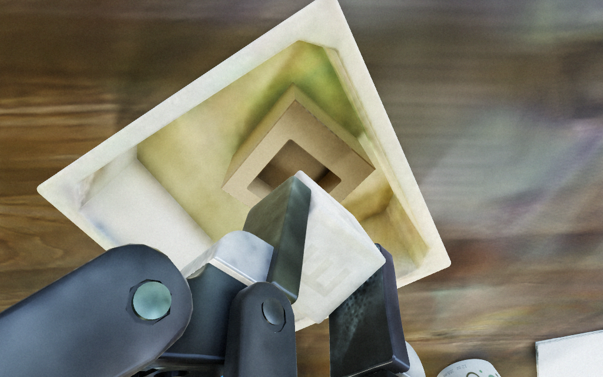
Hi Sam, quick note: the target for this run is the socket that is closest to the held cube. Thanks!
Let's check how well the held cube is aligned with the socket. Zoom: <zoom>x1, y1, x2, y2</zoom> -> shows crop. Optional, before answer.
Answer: <zoom>180, 120, 400, 340</zoom>
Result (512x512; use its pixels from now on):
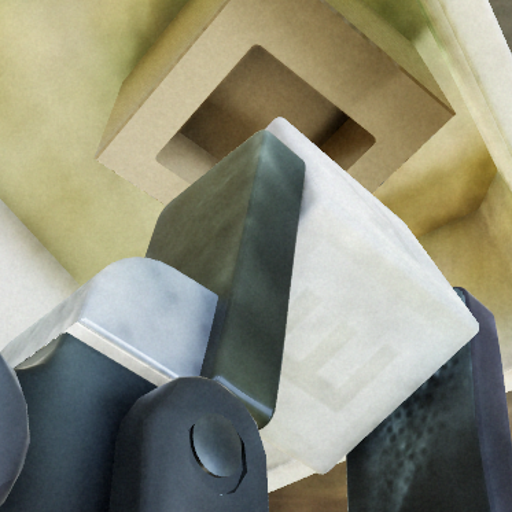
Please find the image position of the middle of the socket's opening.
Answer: [265, 149]
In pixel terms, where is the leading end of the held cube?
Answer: [281, 236]
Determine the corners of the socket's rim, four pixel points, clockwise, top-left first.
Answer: [256, 41], [378, 139], [274, 241], [152, 159]
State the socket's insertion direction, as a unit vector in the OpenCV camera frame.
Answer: [-0.05, -0.48, 0.87]
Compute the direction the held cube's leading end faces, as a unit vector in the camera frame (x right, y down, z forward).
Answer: [-0.18, -0.37, 0.91]
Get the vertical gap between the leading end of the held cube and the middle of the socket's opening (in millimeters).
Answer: 31
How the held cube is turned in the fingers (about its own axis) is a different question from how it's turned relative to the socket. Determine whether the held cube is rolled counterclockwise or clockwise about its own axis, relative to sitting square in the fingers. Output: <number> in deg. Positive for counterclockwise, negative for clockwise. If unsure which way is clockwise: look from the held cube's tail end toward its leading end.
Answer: 0
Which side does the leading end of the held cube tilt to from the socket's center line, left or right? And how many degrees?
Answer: 8 degrees left
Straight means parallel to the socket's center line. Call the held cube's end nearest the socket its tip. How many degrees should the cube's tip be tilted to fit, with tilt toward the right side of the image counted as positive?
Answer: 8°
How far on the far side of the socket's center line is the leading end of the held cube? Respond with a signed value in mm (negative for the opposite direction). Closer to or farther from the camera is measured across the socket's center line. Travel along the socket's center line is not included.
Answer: 0
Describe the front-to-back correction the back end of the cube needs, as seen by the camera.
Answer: Leaning away from the camera
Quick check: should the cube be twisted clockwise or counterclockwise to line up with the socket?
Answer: counterclockwise
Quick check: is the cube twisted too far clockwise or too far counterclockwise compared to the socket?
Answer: clockwise
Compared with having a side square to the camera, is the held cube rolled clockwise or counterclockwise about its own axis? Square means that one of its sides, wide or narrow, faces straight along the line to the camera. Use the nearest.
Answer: counterclockwise
